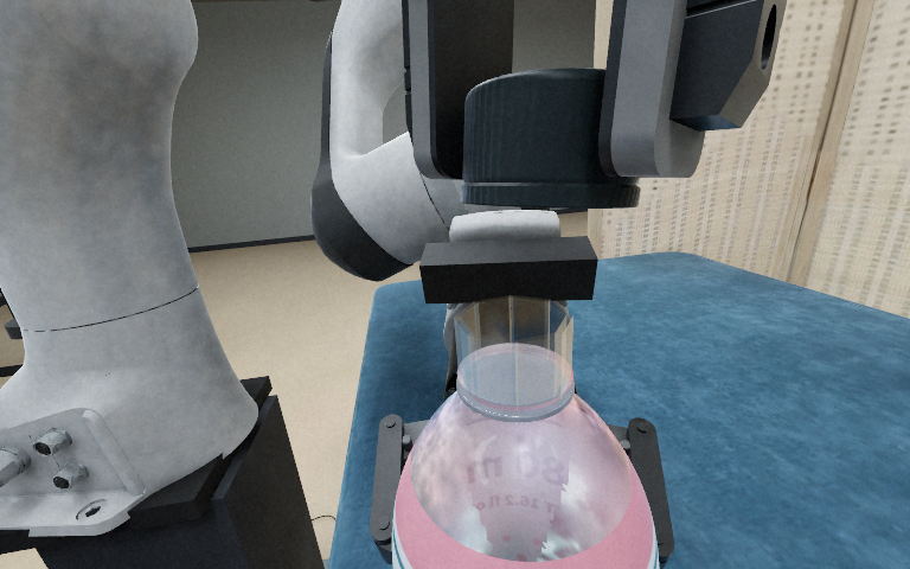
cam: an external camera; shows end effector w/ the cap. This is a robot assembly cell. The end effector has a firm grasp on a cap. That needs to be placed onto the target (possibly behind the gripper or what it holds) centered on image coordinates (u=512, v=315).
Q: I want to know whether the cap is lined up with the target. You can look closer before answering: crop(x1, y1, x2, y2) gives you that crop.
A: crop(350, 0, 840, 490)
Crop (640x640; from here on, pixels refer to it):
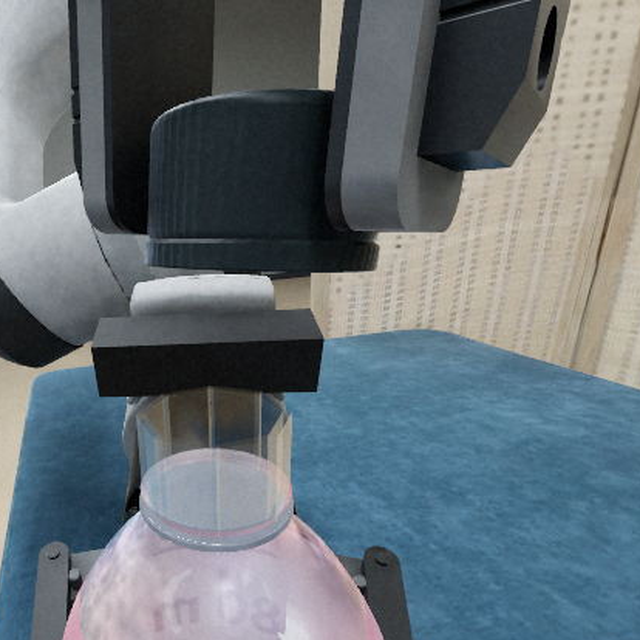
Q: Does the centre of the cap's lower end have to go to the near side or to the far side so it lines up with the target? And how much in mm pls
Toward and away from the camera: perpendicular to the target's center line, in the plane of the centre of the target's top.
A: far side, 4.2 mm
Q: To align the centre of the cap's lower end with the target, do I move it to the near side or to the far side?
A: far side
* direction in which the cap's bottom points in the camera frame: [-0.01, 0.97, 0.25]
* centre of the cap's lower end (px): (254, 266)
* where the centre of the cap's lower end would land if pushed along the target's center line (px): (254, 423)
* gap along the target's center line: 24.3 mm
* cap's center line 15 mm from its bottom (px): (263, 151)
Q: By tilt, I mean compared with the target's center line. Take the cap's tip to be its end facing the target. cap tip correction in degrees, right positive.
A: 4
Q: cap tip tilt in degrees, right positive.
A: -4
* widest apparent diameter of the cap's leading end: 232 px
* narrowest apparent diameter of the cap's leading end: 8 px
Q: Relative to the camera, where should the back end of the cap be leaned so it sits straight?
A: Toward the camera
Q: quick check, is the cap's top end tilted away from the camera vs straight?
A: yes
